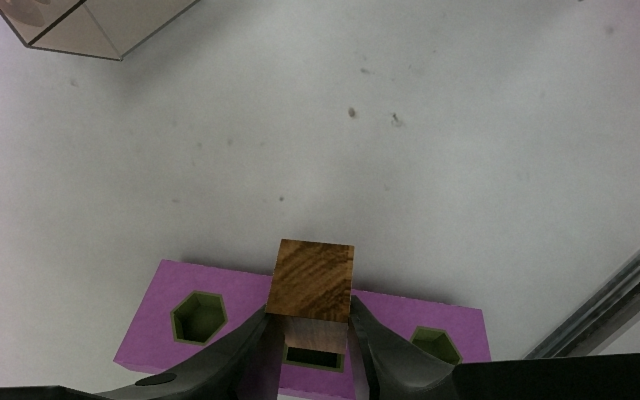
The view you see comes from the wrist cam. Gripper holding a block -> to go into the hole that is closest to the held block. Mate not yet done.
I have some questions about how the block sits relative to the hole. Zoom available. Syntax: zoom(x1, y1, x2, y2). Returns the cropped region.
zoom(240, 210, 410, 380)
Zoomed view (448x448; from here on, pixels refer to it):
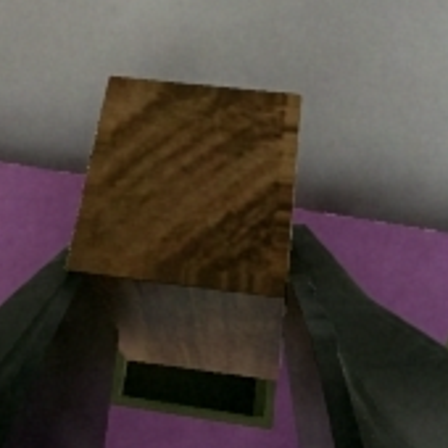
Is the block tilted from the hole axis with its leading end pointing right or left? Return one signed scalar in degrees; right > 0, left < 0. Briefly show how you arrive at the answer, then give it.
Leading end at (211, 289)
50 mm back along its center line: (194, 198)
If it were straight, that would be at (243, 182)
The difference has a component of 41.9 px left
At about 6.78 px/mm, that's 41.9 / 6.78 = 6.2 mm
Its back end leans asin(6.2 / 50) = 7° that way, so its leading end points right
So: +7
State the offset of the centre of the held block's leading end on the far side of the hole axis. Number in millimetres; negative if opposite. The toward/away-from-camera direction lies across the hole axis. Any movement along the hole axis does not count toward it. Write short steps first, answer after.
Leading end at (211, 289), hole at (201, 330)
Gap along the axis ≈ 26.8 mm
Pushed straight in, it lands at (199, 329)
Its miss has a component of 1.1 px to the far side
Scale that way ≈ 4.72 px/mm
Offset = 1.1 / 4.72 = 0.2 mm
So: +0.2
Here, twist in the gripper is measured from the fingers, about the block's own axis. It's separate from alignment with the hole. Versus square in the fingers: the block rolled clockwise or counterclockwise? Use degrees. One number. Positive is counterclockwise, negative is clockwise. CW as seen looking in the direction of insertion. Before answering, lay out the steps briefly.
Across its leading end, its midline runs from (138, 280) to (286, 299)
Square in the fingers, that would run from (137, 293) to (286, 286)
So it's rolled about 9° clockwise
So: -9
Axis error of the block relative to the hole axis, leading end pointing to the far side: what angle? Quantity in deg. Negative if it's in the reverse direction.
+5
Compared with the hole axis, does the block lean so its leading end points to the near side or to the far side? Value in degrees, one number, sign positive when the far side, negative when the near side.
+5
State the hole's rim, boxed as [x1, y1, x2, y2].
[119, 251, 275, 418]
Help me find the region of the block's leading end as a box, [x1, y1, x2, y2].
[124, 208, 292, 381]
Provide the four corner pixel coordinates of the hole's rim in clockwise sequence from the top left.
(144, 251), (275, 272), (264, 418), (119, 395)
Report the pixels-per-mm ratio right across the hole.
4.6
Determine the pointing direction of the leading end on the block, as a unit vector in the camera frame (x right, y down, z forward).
[0.05, 0.57, 0.82]
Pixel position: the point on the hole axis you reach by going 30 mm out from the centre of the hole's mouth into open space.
(214, 286)
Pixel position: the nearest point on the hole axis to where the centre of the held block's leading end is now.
(212, 291)
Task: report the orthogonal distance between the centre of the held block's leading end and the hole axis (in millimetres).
0.4 mm
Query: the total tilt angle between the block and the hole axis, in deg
9 degrees
